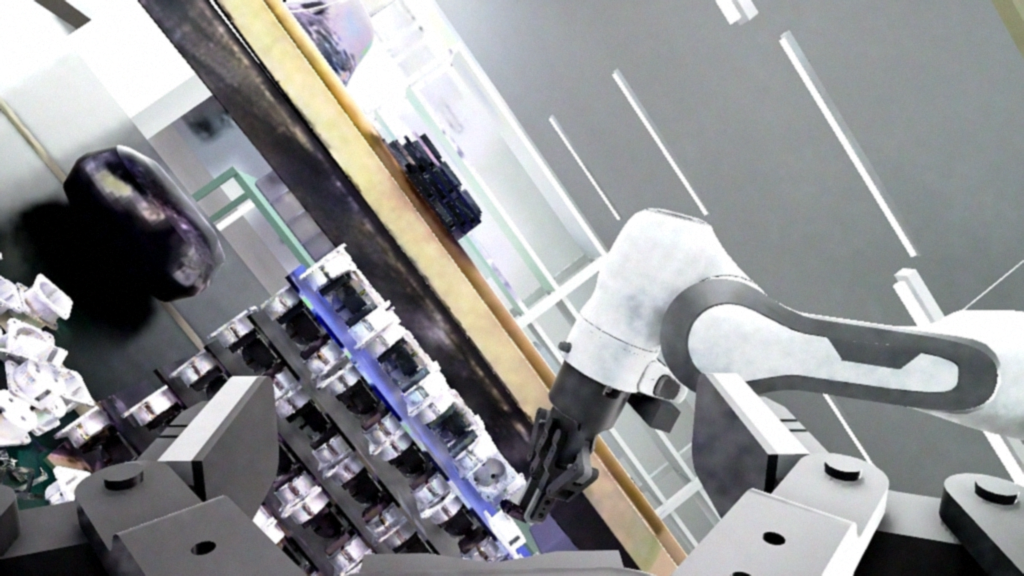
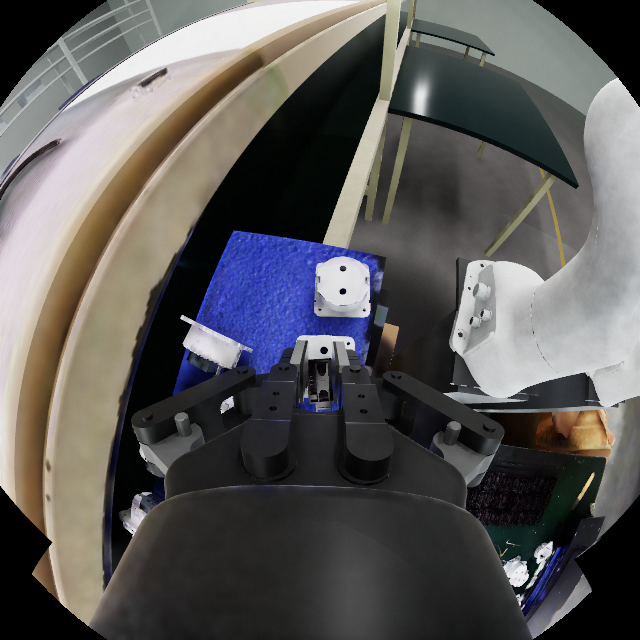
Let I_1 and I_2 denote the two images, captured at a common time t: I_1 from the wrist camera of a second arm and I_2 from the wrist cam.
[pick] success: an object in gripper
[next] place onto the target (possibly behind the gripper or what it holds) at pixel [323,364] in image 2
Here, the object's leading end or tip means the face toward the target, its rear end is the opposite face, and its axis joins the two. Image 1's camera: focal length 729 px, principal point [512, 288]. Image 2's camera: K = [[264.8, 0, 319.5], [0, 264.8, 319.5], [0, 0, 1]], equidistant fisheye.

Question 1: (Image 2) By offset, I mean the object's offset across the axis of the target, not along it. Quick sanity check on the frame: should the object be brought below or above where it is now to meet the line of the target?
Above
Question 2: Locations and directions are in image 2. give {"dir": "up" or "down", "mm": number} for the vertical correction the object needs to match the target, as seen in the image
{"dir": "up", "mm": 12.6}
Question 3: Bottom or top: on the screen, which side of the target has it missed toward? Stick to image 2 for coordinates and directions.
bottom
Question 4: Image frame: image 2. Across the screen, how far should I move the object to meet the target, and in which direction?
1.1 mm to the right
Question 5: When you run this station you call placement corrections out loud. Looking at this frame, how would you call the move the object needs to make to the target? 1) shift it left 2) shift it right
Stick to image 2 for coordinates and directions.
2
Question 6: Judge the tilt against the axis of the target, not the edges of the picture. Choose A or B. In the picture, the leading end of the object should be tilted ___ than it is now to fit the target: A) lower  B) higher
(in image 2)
A
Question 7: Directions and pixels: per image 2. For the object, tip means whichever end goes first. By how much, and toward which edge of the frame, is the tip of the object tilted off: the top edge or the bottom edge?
19° toward the top edge
